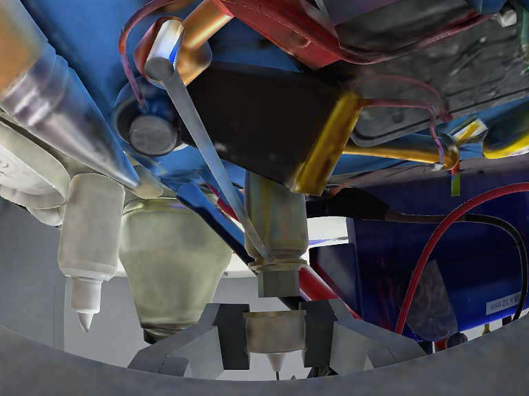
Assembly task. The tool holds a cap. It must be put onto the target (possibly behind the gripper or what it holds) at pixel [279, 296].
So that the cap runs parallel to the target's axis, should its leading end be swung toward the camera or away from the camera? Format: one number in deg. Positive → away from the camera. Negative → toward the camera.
-4.4

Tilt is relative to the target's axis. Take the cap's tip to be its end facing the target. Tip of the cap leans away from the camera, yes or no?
Yes
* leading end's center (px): [274, 311]
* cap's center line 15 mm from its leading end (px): [276, 358]
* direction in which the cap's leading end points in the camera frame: [-0.04, -0.90, 0.44]

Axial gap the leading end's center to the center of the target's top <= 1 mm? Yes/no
no
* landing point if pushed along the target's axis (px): [273, 297]
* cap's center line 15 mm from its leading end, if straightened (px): [276, 357]
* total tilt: 4.4°
